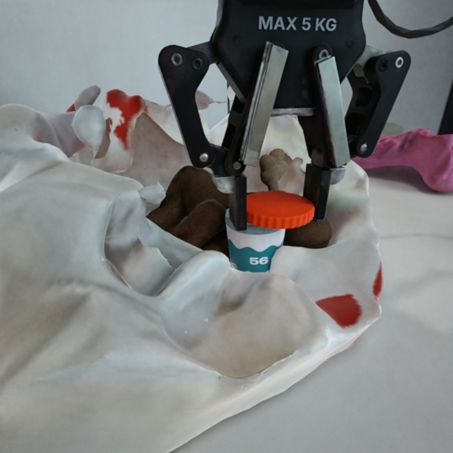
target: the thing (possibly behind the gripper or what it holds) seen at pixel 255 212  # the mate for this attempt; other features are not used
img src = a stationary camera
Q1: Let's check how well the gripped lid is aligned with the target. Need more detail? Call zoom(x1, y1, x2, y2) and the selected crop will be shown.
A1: zoom(190, 140, 380, 330)
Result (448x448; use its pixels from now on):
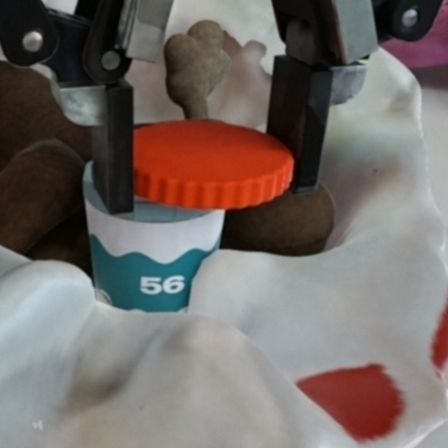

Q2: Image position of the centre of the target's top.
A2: [155, 171]

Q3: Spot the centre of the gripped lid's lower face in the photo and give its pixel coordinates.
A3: [199, 172]

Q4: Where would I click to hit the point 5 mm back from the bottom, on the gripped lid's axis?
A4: [200, 157]

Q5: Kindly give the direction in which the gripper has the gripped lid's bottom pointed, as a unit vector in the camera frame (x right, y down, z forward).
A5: [0.02, 0.90, 0.43]

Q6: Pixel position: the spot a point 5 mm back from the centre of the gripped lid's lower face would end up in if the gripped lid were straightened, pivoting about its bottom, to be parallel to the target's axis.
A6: [200, 157]

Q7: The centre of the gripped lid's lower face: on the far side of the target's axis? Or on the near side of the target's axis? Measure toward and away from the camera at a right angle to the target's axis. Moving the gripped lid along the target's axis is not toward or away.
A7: near side

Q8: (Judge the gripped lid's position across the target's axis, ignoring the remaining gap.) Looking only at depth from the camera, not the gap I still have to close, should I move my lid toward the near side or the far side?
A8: Toward the far side.

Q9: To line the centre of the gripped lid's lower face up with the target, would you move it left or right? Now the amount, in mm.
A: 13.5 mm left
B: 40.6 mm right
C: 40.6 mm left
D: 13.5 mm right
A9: A
